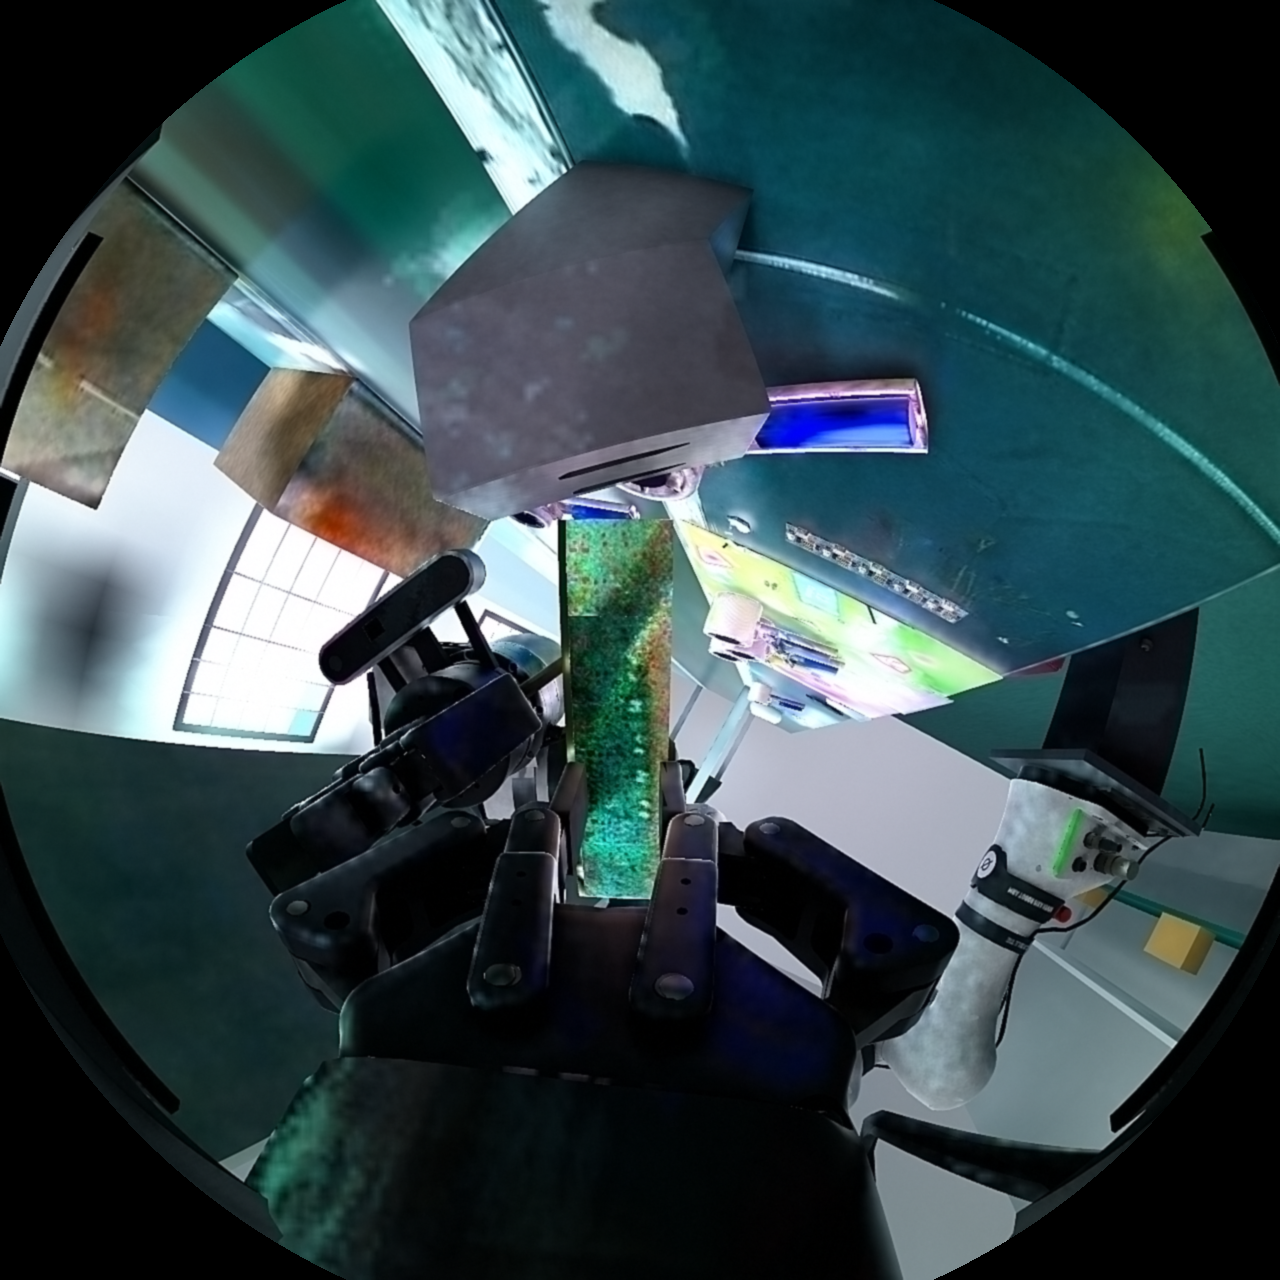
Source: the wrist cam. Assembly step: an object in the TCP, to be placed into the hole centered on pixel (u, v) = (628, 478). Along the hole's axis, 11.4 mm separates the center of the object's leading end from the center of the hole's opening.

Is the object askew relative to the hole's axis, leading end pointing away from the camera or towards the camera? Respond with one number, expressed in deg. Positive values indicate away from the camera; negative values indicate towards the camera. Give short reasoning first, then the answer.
If it were straight, the object would be seen about 81° from end-on
It's seen about 92° from end-on
Its tail end leans 92 - 81 = 11° away from the camera, so its leading end points towards the camera
So: -11
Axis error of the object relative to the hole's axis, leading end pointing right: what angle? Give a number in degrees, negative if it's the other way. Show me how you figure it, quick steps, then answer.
Leading end at (614, 519)
50 mm back along its center line: (615, 682)
If it were straight, that would be at (656, 686)
The difference has a component of 40.0 px left
At about 3.31 px/mm, that's 40.0 / 3.31 = 12.1 mm
Its tail end leans asin(12.1 / 50) = 14° that way, so its leading end points right
So: 14
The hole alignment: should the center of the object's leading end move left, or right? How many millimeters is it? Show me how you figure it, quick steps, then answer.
Leading end at (614, 519), hole at (628, 478)
Gap along the axis ≈ 11.4 mm
Pushed straight in, it lands at (605, 481)
Its miss has a component of 23.2 px left
Scale that way ≈ 3.42 px/mm
Offset = 23.2 / 3.42 = 6.8 mm
So: right, 6.8 mm
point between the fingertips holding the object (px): (623, 788)
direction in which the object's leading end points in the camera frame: [0.00, -0.96, -0.28]
